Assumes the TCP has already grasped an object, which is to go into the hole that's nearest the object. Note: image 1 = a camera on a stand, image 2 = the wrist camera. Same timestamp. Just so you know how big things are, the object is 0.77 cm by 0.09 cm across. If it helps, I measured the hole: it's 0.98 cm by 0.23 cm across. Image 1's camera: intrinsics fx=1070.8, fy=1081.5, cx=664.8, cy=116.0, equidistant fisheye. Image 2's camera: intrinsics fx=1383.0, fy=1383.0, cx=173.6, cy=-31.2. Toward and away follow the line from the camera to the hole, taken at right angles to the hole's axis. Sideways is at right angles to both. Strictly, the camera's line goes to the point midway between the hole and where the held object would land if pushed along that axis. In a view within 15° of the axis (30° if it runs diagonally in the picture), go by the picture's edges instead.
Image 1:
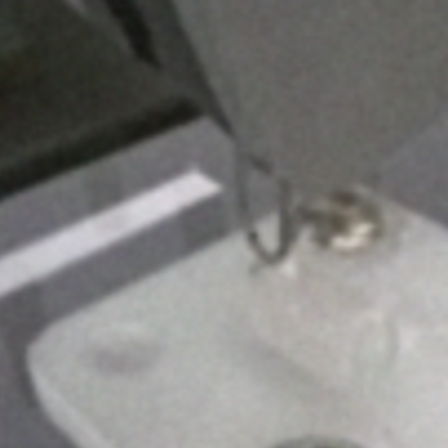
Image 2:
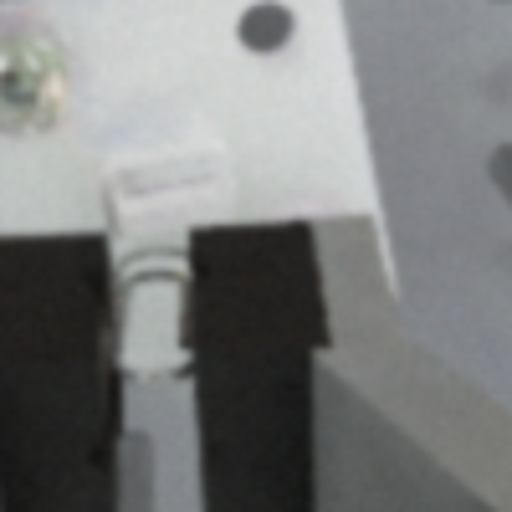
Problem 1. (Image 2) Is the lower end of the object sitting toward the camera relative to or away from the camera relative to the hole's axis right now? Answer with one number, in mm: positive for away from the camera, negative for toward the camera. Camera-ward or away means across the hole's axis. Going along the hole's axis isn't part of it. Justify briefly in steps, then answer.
Image 2: leading end at (160, 250), hole at (167, 195)
Image 1: leading end at (264, 262), hole at (321, 281)
Let g be the gap along the axis, d the offset away from image 2's camera, and s the offset to the right in image 2
s ≈ -0.5 mm
In image 2 it looks 5.1 mm out along the axis: 0.29 g + 0.96 d + 0.01 s = 5.1
In image 1 it looks 1.8 mm out along the axis: 0.83 g - 0.23 d - 0.51 s = 1.8
Solving: g = 3.1 mm, d = 4.4 mm
=> +4.4
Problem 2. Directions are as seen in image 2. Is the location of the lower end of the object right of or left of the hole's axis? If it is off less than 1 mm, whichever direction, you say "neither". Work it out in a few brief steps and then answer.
Leading end at (160, 250), hole at (167, 195)
Gap along the axis ≈ 3.1 mm
Pushed straight in, it lands at (160, 240)
Its miss has a component of 5.5 px left
Scale that way ≈ 10.41 px/mm
Offset = 5.5 / 10.41 = 0.5 mm
=> neither
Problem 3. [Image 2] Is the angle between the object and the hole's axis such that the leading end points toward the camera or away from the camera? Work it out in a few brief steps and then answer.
If it were straight, the object would be seen about 19° from end-on
It's seen about 15° from end-on
Its back end leans 19 - 15 = 4° toward the camera, so its leading end points away from the camera
=> Away
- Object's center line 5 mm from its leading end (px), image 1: (262, 203)
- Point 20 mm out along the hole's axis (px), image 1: (304, 43)
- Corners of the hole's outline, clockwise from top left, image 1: (273, 264), (294, 253), (374, 300), (352, 313)
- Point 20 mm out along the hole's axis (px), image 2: (165, 268)
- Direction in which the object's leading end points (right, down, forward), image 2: [0.02, -0.06, 1.00]
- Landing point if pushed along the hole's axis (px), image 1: (269, 295)
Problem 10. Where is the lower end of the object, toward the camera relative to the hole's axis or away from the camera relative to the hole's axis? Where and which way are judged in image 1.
Toward
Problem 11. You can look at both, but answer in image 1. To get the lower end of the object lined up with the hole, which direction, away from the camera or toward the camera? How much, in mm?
Away, 1.2 mm
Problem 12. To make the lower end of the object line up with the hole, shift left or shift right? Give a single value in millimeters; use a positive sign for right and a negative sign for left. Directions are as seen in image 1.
+4.3
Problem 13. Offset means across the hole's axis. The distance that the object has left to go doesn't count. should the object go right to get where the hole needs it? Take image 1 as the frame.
yes
